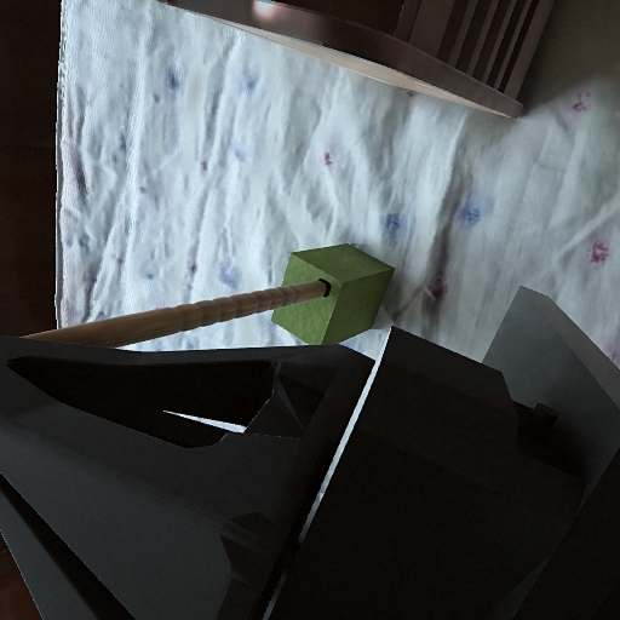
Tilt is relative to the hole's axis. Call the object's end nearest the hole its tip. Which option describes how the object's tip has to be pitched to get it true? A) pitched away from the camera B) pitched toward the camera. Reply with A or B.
B
